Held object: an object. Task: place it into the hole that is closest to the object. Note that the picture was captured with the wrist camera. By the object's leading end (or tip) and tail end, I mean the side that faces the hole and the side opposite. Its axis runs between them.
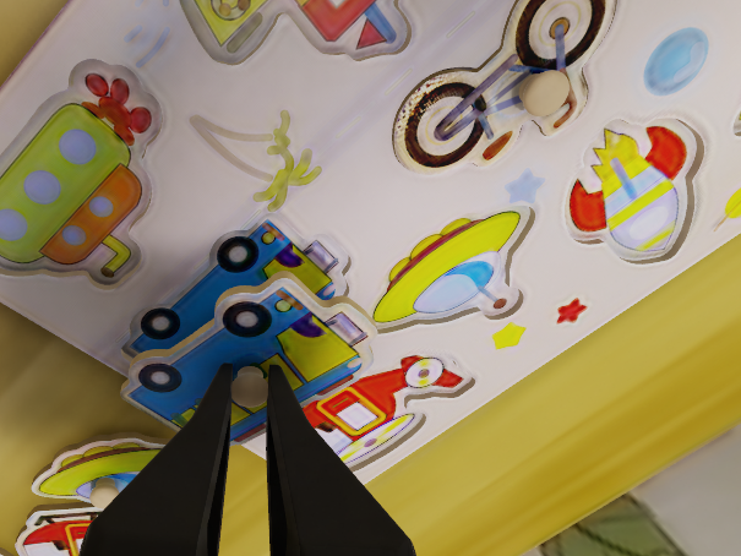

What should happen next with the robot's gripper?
Swing the object's tail end 11 degrees right and 4 degrees toward the camera, pivoting on its leading end. Shift the object 2.0 mm right and 2.6 mm toward the camera. Then guide it straight in.
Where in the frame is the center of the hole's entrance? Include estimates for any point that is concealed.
(241, 314)
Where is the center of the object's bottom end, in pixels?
(248, 364)
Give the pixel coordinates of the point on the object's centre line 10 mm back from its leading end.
(248, 388)
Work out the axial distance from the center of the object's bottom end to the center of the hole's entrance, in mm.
23.5 mm
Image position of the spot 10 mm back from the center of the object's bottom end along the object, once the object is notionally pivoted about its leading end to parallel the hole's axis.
(254, 385)
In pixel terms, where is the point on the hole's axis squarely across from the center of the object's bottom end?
(253, 356)
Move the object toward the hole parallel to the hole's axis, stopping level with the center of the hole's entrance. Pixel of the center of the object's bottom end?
(237, 321)
